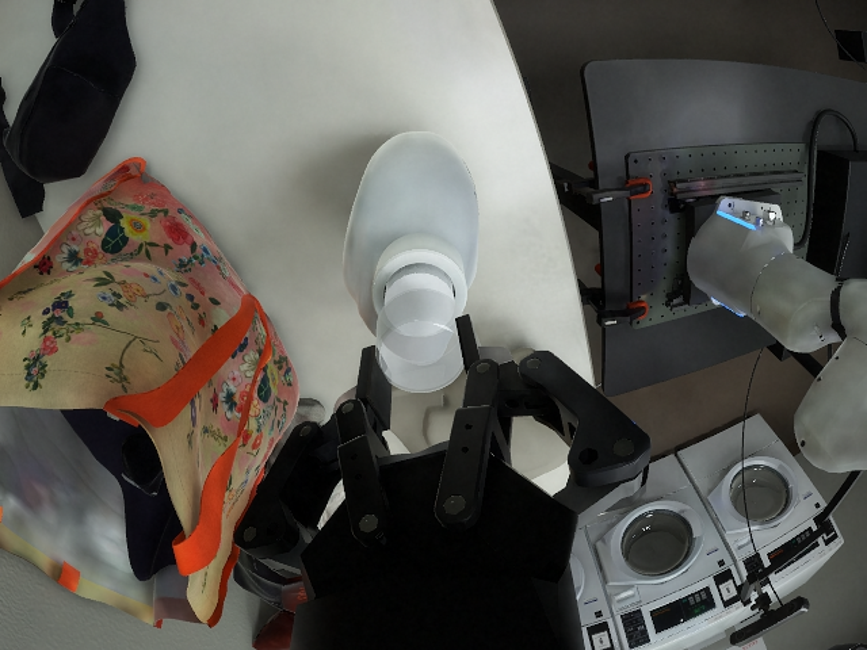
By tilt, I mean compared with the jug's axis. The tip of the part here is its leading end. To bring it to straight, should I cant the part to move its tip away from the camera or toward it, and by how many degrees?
Tip away from the camera, 2.9°
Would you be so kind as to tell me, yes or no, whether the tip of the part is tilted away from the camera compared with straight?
No
